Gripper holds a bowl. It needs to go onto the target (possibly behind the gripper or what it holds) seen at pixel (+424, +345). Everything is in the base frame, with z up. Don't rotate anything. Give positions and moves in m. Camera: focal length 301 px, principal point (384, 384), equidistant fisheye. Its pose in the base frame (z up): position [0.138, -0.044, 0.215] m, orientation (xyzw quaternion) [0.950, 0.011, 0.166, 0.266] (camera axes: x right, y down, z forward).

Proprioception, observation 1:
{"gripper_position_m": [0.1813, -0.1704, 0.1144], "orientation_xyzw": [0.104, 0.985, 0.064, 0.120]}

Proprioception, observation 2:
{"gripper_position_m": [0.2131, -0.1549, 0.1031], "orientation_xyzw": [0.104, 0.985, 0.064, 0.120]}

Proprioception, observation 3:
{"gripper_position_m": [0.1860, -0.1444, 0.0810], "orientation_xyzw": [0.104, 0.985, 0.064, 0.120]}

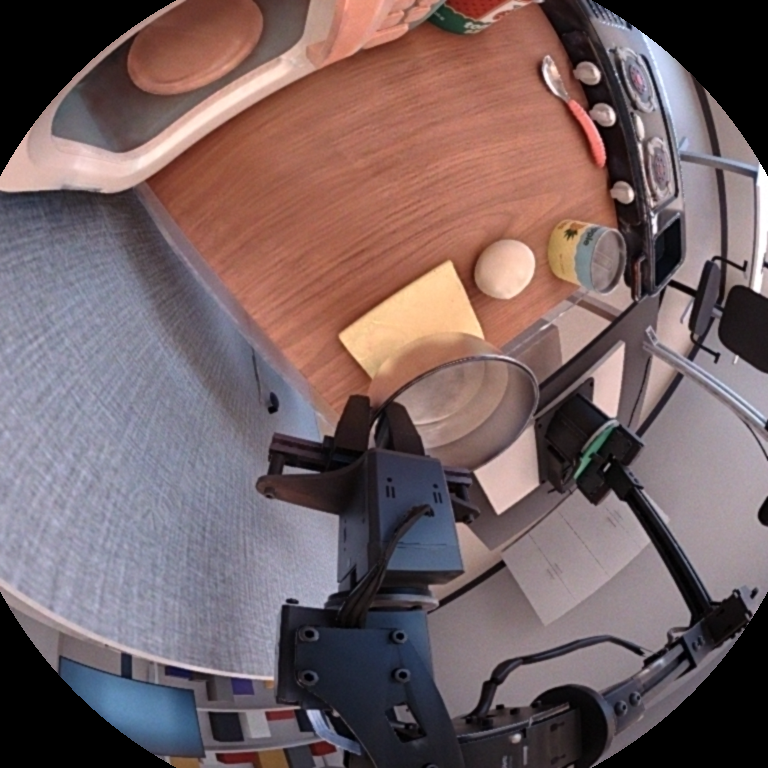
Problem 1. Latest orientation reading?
[0.104, 0.985, 0.064, 0.120]
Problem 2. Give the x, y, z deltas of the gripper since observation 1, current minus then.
[0.0047, 0.0260, -0.0334]
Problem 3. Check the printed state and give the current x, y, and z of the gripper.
[0.1860, -0.1444, 0.0810]
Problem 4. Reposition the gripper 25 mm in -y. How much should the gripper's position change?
[0.0000, -0.0250, 0.0000]
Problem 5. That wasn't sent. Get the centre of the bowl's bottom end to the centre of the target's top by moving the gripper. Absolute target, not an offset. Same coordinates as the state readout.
[0.1977, -0.1333, 0.0373]
